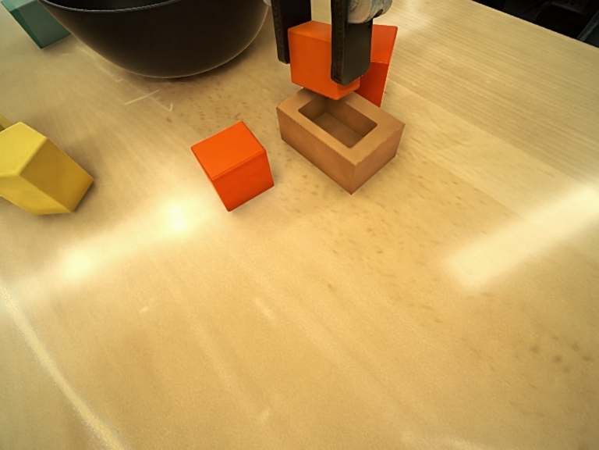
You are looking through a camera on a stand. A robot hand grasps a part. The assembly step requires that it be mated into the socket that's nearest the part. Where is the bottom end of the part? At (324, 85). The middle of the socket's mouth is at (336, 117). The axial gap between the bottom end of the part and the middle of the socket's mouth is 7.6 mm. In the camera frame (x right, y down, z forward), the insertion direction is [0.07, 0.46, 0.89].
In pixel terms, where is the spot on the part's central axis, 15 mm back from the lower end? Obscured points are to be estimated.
(323, 57)
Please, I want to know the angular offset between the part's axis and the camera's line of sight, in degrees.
66.4
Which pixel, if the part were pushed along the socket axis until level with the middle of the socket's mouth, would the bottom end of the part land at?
(324, 96)
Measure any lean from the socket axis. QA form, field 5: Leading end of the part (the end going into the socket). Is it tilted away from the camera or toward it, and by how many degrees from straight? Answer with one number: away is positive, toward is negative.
-14.7°
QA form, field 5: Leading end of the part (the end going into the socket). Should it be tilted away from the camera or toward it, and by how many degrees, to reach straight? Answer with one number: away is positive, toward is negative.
14.7°
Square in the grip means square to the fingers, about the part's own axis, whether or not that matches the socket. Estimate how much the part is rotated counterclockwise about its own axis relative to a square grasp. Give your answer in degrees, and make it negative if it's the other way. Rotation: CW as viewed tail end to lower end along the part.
-0.7
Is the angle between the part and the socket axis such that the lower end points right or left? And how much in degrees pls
2.5° right
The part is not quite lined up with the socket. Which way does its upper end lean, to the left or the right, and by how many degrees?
To the left, 2.5°
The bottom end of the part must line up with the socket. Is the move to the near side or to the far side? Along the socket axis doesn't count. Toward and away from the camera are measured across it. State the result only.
near side
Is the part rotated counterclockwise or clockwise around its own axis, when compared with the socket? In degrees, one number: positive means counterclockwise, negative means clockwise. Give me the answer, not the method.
-0.3
